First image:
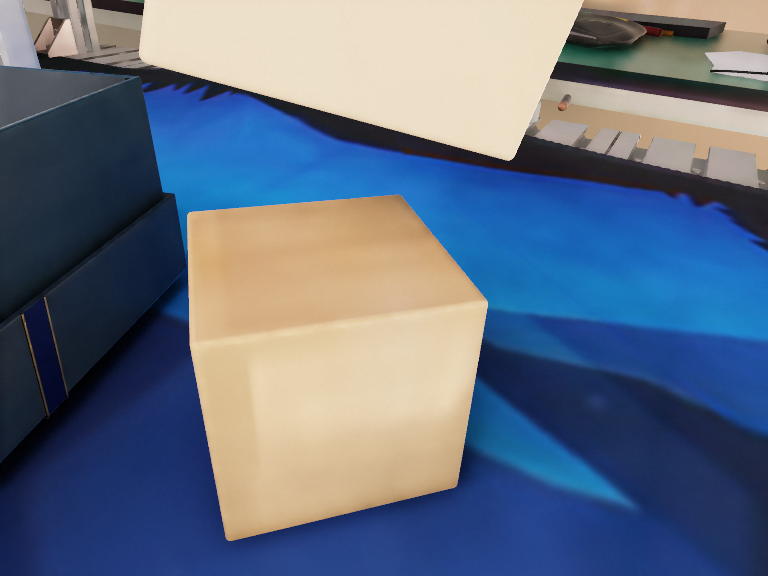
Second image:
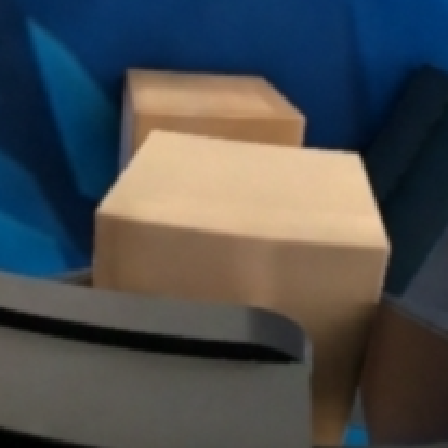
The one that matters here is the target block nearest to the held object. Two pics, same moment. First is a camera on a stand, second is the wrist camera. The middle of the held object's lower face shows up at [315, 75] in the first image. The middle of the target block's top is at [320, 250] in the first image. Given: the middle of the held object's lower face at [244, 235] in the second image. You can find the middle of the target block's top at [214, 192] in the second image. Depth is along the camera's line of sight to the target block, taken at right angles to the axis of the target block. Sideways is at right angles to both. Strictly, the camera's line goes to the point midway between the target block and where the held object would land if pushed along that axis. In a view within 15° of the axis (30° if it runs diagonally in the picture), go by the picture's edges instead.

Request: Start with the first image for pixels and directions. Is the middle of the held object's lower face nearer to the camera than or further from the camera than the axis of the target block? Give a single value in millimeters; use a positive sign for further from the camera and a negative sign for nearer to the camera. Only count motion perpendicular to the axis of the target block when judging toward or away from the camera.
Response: -3.6

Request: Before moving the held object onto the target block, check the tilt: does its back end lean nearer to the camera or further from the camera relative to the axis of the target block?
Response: further

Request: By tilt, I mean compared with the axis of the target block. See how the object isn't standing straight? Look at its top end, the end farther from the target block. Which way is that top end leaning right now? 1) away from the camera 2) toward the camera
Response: 1

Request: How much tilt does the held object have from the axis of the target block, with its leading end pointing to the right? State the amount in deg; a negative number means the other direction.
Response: -16.5

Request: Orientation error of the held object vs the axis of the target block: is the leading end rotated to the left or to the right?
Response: left
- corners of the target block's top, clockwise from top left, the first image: [185, 210], [401, 192], [492, 301], [188, 345]
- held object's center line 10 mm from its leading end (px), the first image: [329, 20]
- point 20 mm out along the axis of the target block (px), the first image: [318, 169]
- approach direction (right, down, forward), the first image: [-0.04, 0.84, 0.54]
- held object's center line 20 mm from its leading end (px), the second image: [239, 267]
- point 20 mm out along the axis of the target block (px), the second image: [226, 217]
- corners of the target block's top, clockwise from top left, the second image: [134, 109], [306, 116], [286, 261], [124, 262]
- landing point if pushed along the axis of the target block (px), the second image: [218, 183]
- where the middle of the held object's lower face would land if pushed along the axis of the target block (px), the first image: [320, 258]
